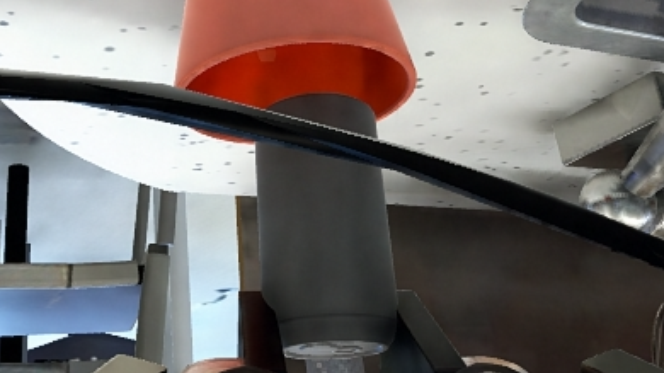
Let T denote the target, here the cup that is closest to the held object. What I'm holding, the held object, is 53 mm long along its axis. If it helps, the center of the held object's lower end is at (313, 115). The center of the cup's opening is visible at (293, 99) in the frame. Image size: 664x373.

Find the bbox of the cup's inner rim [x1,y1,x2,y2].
[180, 43, 408, 142]
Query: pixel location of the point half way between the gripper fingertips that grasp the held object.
(324, 323)
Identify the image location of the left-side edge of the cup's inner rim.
(182, 113)
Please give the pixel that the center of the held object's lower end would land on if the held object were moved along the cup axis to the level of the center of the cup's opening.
(311, 96)
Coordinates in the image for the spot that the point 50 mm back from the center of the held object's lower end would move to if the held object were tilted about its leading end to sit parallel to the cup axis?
(340, 336)
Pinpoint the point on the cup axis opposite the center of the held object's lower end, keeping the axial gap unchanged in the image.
(295, 118)
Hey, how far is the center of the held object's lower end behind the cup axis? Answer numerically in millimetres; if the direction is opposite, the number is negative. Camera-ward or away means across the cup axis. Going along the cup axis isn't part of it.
-1
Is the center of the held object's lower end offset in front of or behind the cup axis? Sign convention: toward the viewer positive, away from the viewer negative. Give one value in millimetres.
1
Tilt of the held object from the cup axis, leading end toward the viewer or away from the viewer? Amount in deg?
Away, 3°
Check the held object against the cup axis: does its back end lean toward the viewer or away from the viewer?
Toward
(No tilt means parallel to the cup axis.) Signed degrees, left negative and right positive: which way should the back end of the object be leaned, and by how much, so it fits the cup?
+2°
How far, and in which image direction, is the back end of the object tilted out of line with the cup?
2° to the left
